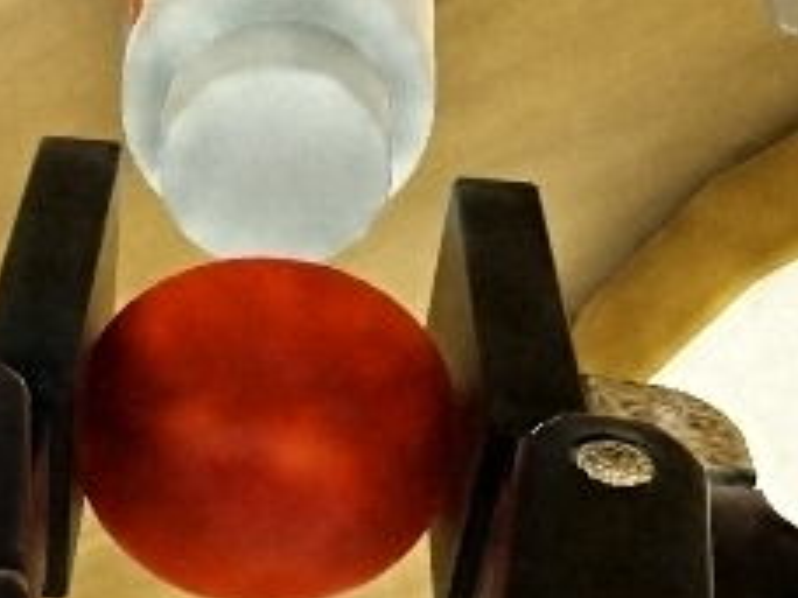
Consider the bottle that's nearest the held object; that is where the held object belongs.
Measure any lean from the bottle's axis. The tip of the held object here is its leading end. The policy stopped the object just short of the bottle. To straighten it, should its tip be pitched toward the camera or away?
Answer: Its tip should be pitched toward the camera.

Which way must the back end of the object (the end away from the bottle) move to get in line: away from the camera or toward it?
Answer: Away from the camera

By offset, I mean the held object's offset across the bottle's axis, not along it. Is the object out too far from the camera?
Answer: Yes

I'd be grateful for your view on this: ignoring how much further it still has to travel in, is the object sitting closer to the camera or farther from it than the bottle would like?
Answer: farther
